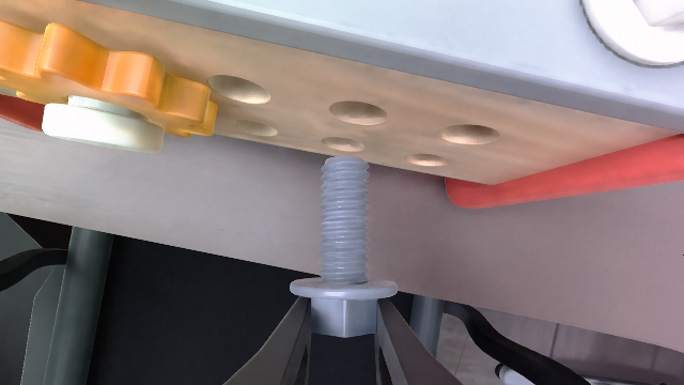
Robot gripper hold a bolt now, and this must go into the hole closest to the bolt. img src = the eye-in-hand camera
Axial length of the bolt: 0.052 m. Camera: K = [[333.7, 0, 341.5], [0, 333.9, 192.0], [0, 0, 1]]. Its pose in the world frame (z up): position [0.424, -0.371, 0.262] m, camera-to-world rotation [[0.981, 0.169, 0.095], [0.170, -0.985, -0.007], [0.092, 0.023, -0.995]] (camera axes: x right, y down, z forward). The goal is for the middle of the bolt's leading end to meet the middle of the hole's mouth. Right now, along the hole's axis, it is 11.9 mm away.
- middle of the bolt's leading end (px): (346, 161)
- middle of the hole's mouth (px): (358, 113)
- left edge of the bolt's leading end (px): (324, 160)
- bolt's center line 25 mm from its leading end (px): (345, 237)
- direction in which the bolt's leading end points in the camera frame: [0.01, -0.99, 0.16]
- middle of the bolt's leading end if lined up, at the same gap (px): (352, 151)
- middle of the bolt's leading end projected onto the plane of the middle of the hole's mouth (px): (352, 126)
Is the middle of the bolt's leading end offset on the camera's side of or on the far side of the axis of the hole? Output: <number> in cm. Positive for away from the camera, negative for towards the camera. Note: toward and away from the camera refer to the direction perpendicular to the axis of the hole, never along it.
1.2
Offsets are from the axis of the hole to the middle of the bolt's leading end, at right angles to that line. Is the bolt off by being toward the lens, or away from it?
Away from the lens, 12 mm.
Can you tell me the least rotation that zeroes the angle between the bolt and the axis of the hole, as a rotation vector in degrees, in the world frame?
[1, -1, -8]
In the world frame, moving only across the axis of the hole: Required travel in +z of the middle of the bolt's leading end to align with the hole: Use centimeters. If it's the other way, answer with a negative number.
1.2
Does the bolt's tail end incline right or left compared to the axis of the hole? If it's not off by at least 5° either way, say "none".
right
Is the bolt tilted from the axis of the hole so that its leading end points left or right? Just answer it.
left
